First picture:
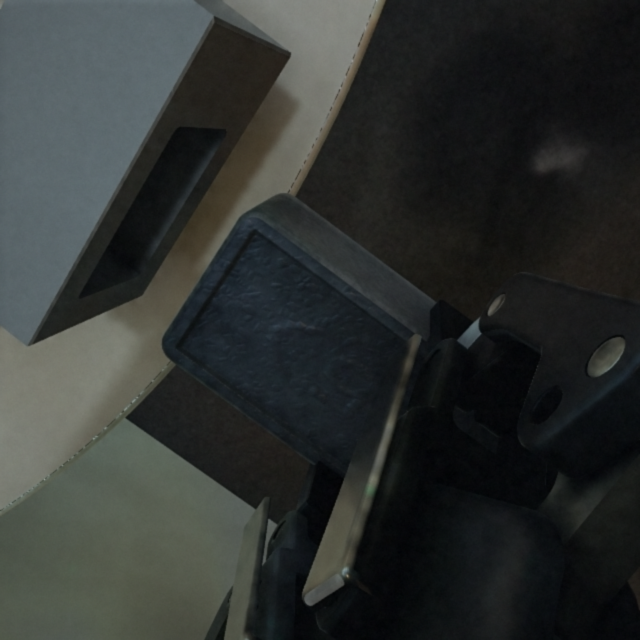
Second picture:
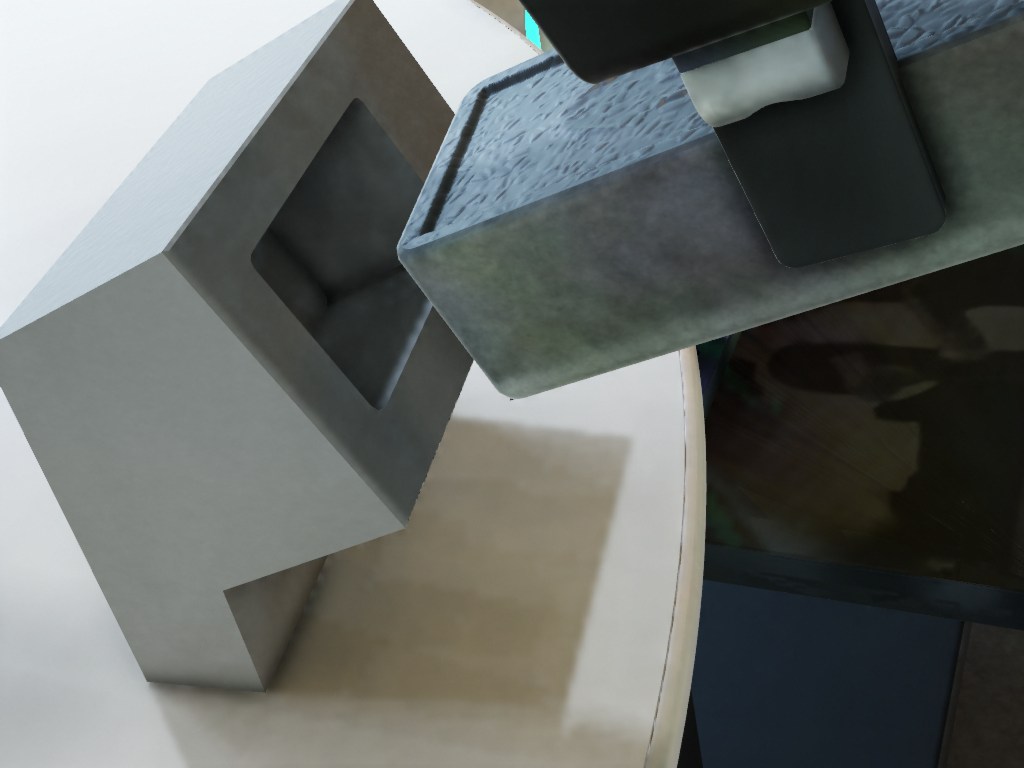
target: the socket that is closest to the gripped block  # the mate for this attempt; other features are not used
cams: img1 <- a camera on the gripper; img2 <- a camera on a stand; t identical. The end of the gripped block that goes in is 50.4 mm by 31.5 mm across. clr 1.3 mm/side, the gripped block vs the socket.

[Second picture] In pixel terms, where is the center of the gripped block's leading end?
(478, 240)
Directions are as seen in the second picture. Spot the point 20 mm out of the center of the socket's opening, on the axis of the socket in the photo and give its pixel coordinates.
(459, 202)
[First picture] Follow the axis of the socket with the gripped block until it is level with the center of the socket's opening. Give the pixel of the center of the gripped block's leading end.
(159, 219)
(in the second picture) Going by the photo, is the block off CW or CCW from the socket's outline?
It's off 3° CCW.
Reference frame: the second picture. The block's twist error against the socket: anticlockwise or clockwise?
The twist error is anticlockwise.
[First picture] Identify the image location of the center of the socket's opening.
(155, 211)
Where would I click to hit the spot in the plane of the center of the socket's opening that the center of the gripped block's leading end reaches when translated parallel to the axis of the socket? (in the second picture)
(382, 285)
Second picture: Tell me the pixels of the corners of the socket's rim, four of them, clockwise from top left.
(356, 93), (464, 237), (380, 417), (246, 259)
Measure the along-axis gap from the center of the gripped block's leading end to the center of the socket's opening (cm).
2.08 cm
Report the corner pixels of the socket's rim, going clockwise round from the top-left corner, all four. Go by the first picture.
(177, 126), (229, 129), (139, 275), (76, 300)
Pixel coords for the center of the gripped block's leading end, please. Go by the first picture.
(218, 264)
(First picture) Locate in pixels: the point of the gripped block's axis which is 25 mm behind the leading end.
(290, 318)
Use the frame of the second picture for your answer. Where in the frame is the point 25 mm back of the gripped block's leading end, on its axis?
(611, 189)
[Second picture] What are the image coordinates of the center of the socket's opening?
(368, 247)
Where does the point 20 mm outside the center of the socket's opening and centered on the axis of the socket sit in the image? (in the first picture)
(214, 256)
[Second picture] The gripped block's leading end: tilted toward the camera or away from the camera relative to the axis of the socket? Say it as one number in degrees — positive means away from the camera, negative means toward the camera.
-1
